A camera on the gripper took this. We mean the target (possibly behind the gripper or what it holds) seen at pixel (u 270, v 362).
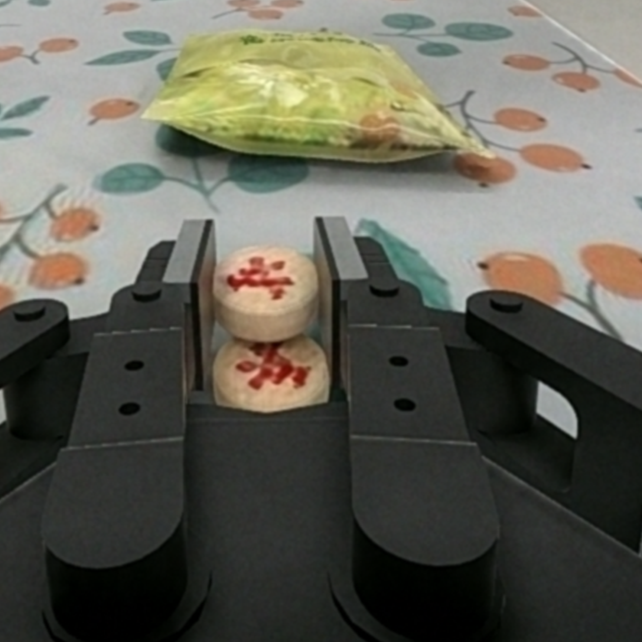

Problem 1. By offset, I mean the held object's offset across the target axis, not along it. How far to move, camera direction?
14.6 mm toward the camera.
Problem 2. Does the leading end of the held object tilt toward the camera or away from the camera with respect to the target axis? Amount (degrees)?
Toward, 1°
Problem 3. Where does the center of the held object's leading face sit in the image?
x=266, y=308
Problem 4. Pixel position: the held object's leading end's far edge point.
x=265, y=275
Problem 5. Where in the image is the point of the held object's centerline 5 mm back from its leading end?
x=265, y=290
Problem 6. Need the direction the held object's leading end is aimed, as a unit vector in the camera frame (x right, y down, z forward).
[0.04, 0.89, 0.46]
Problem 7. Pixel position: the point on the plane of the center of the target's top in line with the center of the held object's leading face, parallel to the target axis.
x=266, y=316
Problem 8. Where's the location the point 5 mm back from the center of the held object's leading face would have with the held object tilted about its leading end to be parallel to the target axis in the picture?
x=265, y=290
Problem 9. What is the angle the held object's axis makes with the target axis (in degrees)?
1°
